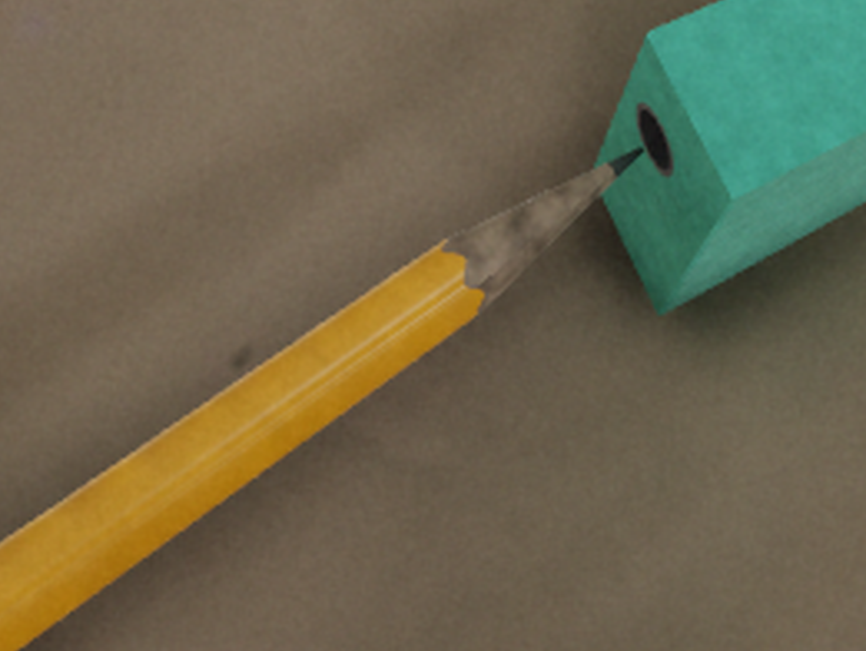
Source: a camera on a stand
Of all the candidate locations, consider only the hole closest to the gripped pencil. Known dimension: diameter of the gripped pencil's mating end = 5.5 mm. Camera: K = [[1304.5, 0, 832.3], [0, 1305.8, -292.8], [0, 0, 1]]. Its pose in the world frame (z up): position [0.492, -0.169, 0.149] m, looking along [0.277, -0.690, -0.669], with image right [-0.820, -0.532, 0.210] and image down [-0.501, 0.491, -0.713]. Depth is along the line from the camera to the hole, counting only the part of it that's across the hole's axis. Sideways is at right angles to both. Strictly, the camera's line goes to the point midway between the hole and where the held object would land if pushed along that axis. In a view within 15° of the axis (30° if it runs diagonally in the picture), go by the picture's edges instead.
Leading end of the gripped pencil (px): (642, 148)
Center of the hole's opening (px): (654, 139)
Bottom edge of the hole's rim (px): (666, 170)
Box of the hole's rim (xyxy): [639, 109, 669, 170]
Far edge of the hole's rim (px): (645, 143)
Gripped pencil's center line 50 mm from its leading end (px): (110, 523)
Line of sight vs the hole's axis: 72°
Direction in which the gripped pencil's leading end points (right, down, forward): [0.73, -0.38, 0.56]
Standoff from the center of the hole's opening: 2 mm
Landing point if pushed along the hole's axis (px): (660, 139)
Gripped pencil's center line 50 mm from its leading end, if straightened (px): (71, 420)

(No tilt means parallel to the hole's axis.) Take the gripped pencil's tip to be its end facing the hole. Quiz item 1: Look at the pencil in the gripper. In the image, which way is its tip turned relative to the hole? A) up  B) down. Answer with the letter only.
A

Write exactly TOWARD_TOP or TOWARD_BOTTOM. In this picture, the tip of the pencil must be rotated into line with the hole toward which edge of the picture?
TOWARD_BOTTOM

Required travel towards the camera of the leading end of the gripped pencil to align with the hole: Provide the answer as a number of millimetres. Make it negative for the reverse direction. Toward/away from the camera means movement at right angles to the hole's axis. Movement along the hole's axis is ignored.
-2

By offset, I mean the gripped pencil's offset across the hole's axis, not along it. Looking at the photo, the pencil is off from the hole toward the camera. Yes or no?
Yes

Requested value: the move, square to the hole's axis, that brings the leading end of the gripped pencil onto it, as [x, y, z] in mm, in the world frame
[0.9, -0.4, -1.6]

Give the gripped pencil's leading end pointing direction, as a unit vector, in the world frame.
[-0.25, -0.97, 0.05]

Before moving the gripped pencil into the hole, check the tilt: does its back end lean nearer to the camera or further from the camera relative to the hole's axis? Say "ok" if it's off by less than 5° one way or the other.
ok
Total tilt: 9°
